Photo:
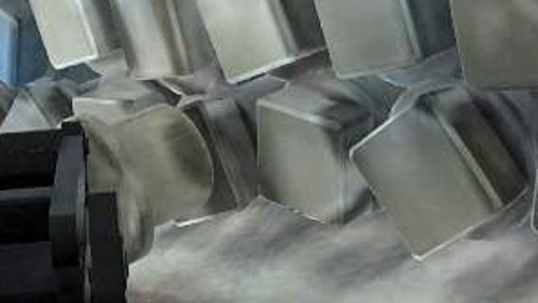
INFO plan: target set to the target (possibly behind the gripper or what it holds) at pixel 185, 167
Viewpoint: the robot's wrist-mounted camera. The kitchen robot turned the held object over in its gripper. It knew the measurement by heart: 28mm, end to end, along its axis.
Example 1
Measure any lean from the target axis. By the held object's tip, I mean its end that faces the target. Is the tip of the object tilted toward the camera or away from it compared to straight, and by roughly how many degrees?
Toward the camera, 9.7°

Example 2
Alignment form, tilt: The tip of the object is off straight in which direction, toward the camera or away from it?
The tip is off straight by 9.7° toward the camera.

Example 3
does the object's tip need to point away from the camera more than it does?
yes

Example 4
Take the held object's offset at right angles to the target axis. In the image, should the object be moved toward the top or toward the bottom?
Bottom

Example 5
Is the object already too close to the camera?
Yes
